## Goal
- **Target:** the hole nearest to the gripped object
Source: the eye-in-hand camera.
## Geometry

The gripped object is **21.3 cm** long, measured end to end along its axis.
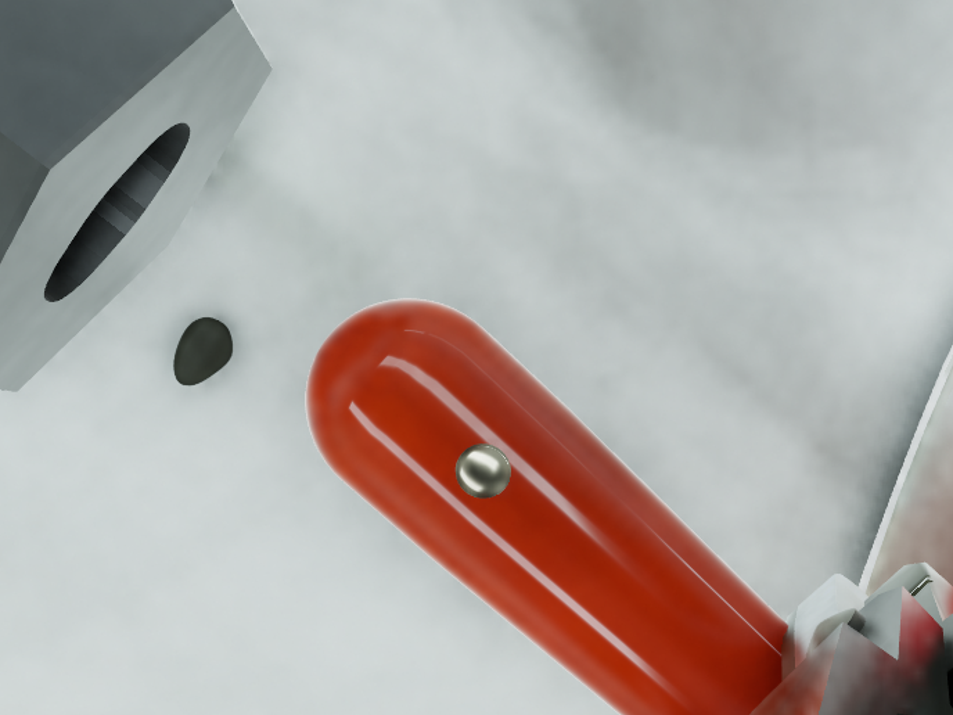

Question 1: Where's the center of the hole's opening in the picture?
(118, 213)
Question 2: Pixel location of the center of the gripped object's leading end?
(332, 331)
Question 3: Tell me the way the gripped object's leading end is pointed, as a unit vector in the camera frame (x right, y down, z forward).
[-0.70, -0.65, -0.28]
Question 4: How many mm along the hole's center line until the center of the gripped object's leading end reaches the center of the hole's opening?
19.4 mm
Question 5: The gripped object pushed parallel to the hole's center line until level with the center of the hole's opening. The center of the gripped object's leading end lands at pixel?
(136, 179)
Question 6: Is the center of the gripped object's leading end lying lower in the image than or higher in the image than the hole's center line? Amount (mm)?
3.1 mm higher
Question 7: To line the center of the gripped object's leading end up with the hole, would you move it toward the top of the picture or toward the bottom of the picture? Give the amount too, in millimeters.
3.1 mm down
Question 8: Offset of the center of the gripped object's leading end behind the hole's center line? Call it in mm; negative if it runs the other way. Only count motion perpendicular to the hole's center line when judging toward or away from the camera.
-2.0
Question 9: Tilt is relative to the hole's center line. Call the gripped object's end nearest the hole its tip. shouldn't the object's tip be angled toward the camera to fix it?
no
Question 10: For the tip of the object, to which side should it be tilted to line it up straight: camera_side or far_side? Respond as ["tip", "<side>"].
["tip", "far_side"]
